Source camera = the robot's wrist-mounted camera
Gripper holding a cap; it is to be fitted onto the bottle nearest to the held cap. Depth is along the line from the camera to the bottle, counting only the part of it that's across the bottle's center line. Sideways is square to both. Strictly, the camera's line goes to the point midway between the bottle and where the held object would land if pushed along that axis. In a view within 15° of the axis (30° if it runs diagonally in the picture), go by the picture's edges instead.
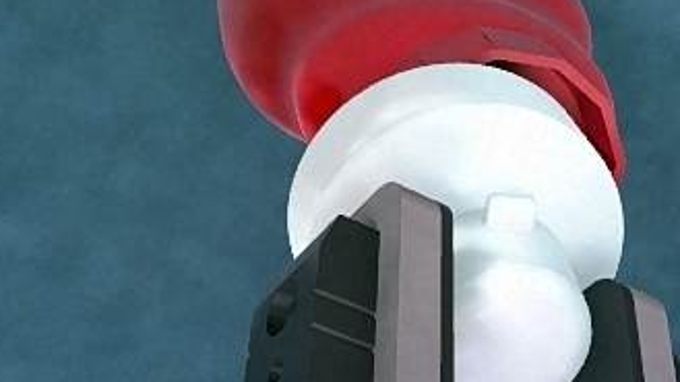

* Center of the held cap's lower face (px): (441, 206)
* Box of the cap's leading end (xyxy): [288, 62, 589, 336]
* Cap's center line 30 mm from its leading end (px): (500, 326)
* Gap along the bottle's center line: 4.1 mm
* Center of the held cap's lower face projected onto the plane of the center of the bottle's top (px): (436, 195)
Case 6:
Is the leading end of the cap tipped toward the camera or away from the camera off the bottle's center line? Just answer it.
Toward
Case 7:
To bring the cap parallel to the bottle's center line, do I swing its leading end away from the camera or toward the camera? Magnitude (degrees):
Away, 7°
